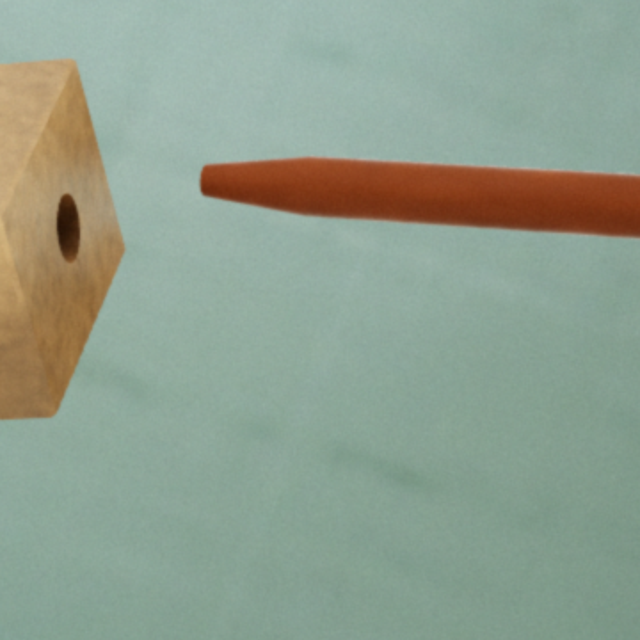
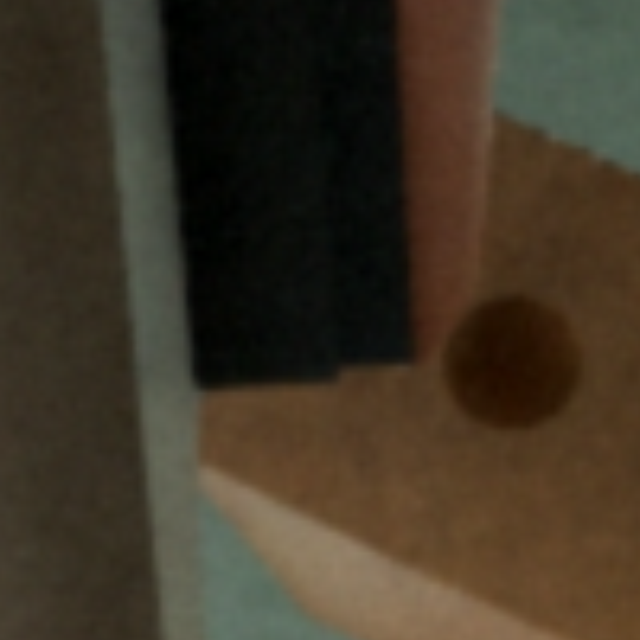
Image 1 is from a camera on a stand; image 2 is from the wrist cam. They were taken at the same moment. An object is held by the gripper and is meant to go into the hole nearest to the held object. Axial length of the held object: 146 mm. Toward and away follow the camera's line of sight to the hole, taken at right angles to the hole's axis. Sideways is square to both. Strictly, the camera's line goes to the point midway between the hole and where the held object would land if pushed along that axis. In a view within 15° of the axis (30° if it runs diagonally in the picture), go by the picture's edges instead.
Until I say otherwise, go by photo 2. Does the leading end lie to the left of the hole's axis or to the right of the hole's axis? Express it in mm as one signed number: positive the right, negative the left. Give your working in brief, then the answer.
Leading end at (411, 334), hole at (512, 362)
Gap along the axis ≈ 16.3 mm
Pushed straight in, it lands at (452, 409)
Its miss has a component of 74.8 px to the left
Scale that way ≈ 17.84 px/mm
Offset = 74.8 / 17.84 = 4.2 mm
Final answer: -4.2
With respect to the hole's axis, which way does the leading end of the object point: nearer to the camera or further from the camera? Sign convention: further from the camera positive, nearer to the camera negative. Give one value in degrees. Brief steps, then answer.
Leading end at (411, 334)
30 mm back along its center line: (408, 172)
If it were straight, that would be at (318, 166)
The difference has a component of 44.8 px nearer to the camera
At about 20.57 px/mm, that's 44.8 / 20.57 = 2.2 mm
Its rear end leans asin(2.2 / 30) = 4° that way, so its leading end points further from the camera
Final answer: 4
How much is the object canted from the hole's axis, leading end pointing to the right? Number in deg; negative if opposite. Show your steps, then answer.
Leading end at (411, 334)
30 mm back along its center line: (408, 172)
If it were straight, that would be at (318, 166)
The difference has a component of 77.3 px to the right
At about 21.65 px/mm, that's 77.3 / 21.65 = 3.6 mm
Its rear end leans asin(3.6 / 30) = 7° that way, so its leading end points to the left
Final answer: -7
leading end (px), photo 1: (205, 180)
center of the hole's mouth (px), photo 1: (68, 228)
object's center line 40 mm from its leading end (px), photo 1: (560, 198)
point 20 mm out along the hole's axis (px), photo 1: (242, 217)
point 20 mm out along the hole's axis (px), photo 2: (466, 265)
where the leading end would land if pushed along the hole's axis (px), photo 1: (64, 189)
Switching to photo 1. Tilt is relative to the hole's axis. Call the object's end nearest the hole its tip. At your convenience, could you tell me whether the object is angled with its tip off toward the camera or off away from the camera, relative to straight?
Away
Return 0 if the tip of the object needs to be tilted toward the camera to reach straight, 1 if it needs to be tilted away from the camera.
0
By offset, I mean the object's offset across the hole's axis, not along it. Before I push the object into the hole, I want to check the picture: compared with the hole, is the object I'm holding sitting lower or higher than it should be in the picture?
higher
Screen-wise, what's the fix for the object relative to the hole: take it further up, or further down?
Take it further down on the screen.
